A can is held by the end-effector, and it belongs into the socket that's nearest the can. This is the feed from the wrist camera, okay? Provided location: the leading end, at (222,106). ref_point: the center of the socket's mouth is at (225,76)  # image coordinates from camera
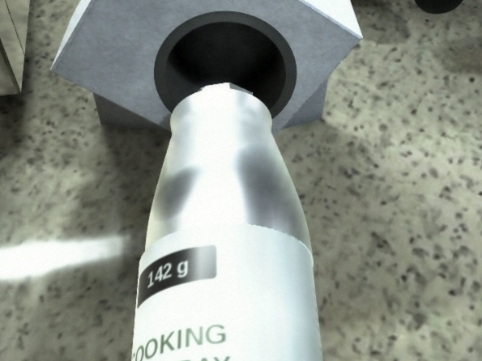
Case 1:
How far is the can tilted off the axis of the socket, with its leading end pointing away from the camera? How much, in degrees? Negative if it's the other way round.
-13
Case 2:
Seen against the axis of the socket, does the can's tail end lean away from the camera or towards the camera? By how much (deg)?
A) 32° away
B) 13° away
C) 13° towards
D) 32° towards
B
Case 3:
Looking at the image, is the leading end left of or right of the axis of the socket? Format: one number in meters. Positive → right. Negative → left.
-0.0010
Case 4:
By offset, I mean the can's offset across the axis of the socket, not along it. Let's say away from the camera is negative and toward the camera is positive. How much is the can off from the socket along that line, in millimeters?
-5.7 mm
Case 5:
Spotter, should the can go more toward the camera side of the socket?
Yes
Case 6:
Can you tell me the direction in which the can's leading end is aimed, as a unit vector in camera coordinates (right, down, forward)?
[-0.03, -0.77, 0.64]
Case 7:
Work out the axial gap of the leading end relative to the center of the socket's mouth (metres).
0.0113 m
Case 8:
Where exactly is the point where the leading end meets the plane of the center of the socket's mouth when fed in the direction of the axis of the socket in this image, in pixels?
(222,89)
